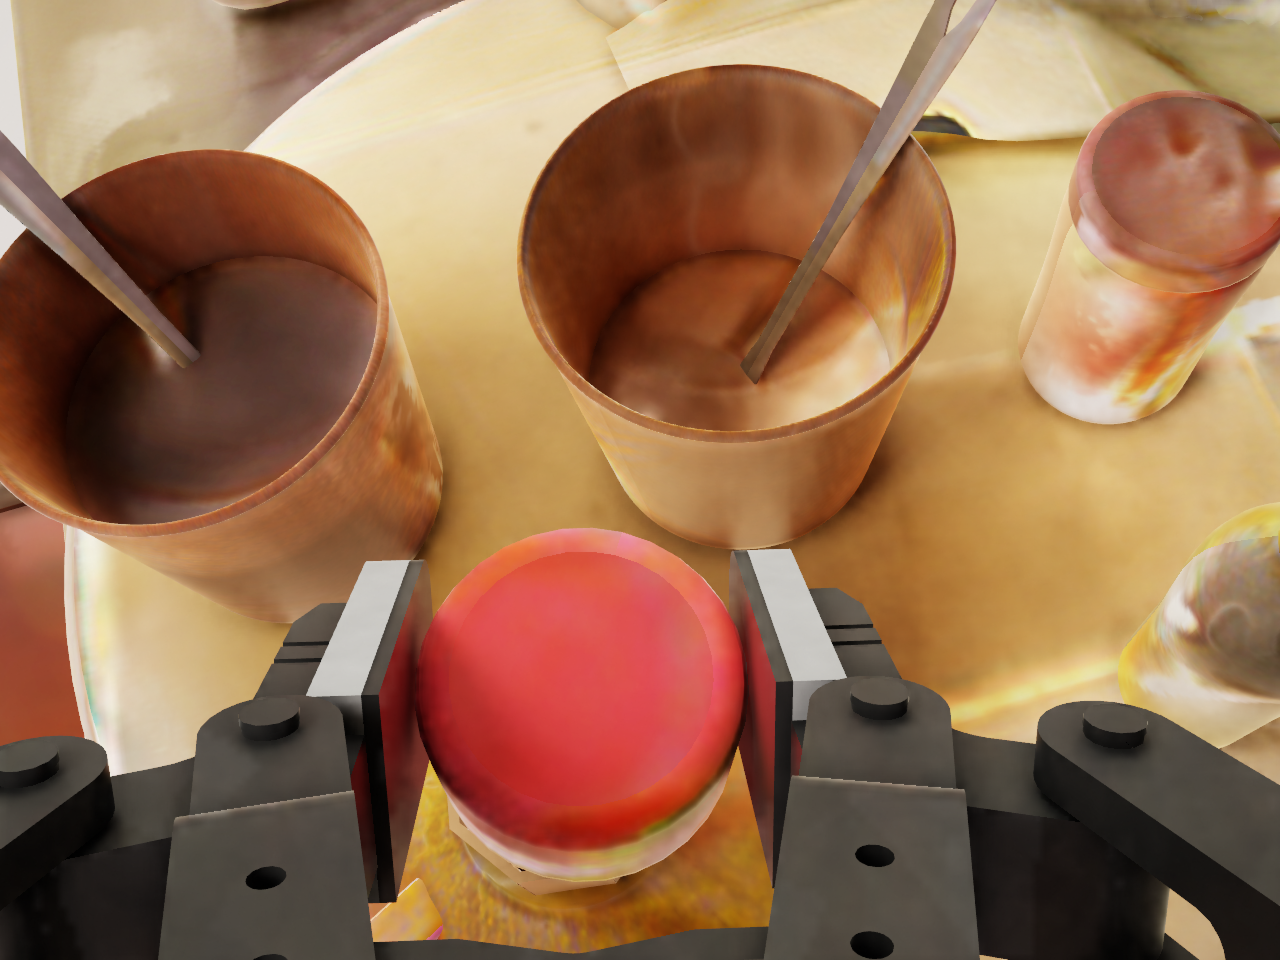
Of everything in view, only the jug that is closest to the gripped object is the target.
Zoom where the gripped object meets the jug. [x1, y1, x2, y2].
[350, 320, 990, 960]
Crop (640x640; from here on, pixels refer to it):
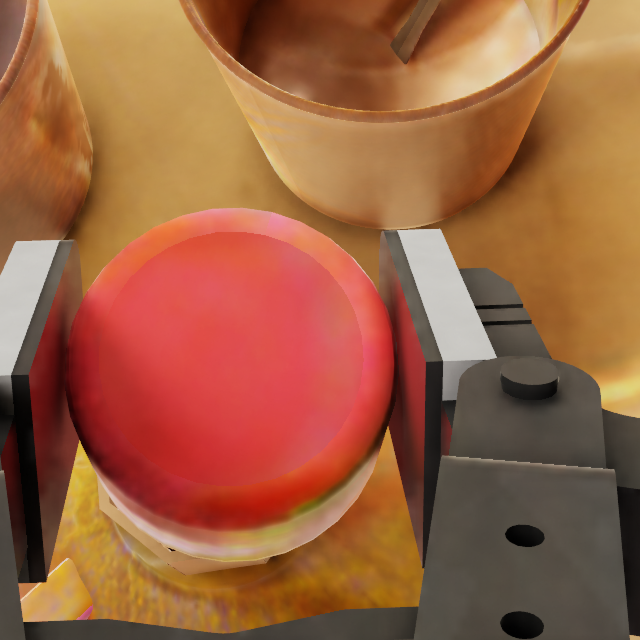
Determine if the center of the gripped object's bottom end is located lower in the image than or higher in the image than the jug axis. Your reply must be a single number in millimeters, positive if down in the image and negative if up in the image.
-0.7
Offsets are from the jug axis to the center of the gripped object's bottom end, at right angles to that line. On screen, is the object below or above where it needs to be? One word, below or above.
above
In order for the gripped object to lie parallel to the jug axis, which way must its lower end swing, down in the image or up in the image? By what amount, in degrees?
Up, 3°
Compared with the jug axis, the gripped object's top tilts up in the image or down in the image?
Up
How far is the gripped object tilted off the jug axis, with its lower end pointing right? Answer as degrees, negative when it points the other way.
-6
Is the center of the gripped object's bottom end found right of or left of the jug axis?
Right
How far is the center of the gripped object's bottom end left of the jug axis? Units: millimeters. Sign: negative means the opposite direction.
-7.6
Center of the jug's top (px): [199, 450]
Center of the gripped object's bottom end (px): [235, 409]
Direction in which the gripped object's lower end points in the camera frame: [-0.02, 0.44, 0.90]
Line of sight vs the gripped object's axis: 15°
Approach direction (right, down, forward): [0.08, 0.39, 0.92]
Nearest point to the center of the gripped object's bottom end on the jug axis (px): [172, 416]
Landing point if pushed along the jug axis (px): [255, 443]
